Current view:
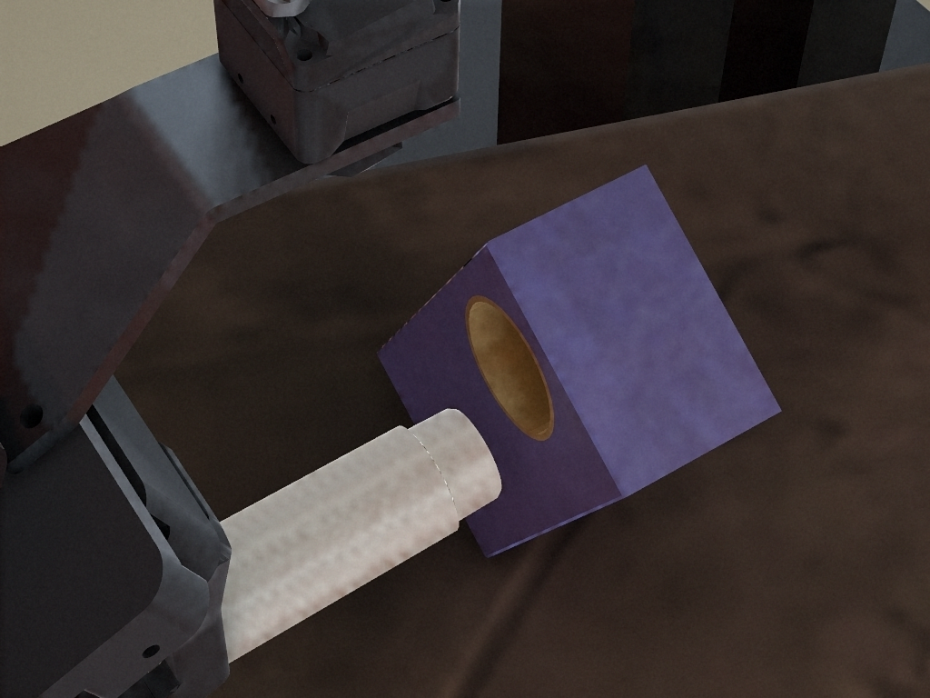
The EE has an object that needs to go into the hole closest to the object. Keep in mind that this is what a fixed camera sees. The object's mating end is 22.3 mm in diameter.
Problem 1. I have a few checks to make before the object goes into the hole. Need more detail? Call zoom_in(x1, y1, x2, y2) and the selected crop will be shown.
zoom_in(180, 130, 690, 640)
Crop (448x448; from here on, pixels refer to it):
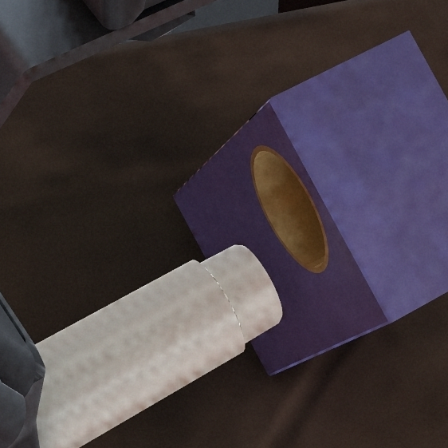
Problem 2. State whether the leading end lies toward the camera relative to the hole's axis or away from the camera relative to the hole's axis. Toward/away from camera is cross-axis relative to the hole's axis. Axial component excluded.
toward
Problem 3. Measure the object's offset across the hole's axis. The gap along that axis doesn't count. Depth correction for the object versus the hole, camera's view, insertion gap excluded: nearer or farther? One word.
farther
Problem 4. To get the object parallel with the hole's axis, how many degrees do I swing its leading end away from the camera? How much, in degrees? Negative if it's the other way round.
3
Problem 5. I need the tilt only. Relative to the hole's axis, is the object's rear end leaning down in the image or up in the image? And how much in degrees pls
down, 1°
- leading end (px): (259, 282)
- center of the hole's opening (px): (288, 209)
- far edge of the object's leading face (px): (249, 287)
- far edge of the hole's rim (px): (269, 220)
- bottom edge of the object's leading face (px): (281, 321)
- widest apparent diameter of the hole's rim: 129 px
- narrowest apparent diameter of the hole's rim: 45 px
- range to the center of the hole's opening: 38.0 cm
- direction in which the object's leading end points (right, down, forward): [0.84, -0.46, 0.28]
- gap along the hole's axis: 15.7 mm
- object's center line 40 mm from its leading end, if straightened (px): (95, 369)
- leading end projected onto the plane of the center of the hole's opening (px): (320, 250)
